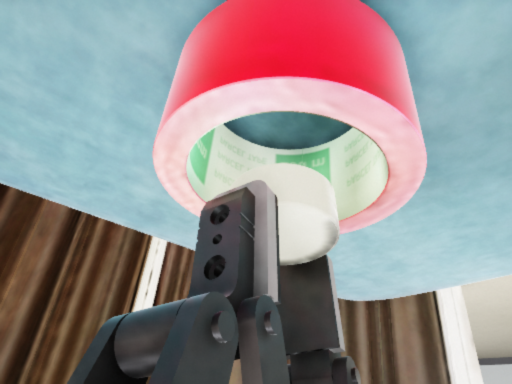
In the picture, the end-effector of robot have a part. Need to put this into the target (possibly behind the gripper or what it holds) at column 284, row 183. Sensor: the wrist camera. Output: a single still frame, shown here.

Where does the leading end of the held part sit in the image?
(280, 198)
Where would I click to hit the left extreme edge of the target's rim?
(187, 179)
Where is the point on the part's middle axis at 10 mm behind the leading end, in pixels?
(281, 220)
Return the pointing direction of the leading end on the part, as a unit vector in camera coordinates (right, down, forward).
[0.03, -0.78, 0.63]
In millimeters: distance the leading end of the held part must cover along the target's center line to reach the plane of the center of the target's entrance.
5 mm
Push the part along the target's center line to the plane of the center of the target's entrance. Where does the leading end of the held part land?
(281, 188)
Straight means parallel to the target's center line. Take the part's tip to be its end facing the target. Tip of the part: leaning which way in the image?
Left
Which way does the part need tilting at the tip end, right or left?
Right
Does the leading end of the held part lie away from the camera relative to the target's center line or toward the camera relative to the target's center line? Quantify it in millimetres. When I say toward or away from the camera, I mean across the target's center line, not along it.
3 mm away
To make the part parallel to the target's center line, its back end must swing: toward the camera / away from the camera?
away
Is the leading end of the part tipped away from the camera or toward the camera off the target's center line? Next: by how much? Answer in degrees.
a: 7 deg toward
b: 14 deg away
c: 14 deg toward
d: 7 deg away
d
